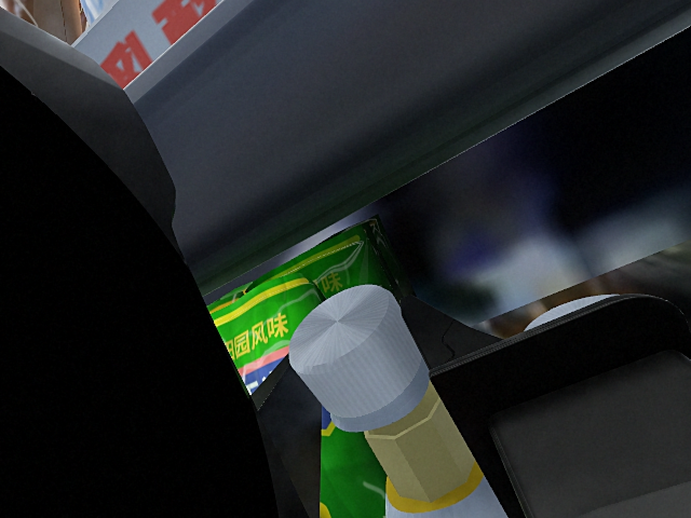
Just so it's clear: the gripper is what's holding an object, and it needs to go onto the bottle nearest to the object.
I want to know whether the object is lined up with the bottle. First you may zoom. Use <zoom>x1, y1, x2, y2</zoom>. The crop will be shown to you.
<zoom>250, 258, 510, 518</zoom>
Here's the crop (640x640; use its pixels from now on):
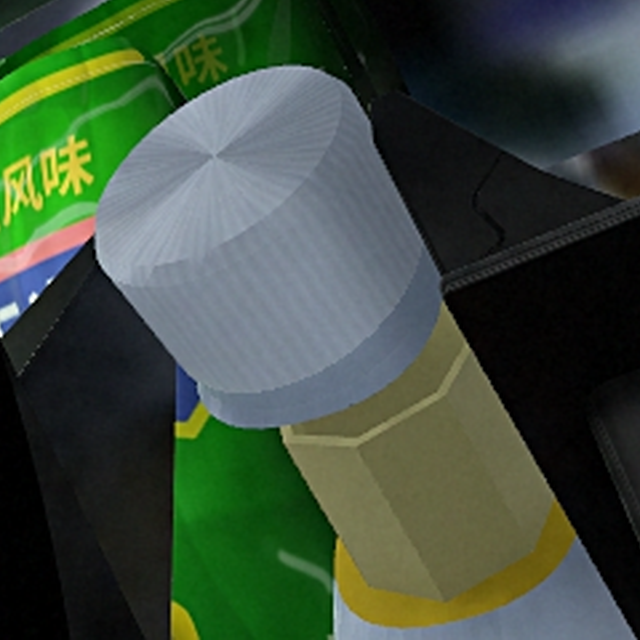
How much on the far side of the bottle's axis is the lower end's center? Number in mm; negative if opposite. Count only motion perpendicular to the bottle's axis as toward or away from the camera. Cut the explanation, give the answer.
0.4
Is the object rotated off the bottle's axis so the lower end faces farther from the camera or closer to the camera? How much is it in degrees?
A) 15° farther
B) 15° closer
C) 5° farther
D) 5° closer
A
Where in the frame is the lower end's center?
[314, 301]
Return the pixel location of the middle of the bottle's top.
[372, 363]
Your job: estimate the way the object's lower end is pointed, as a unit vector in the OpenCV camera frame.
[0.49, 0.79, 0.36]
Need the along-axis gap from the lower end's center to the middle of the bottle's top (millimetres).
11.2 mm
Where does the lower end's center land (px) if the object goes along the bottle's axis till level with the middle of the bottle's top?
[355, 371]
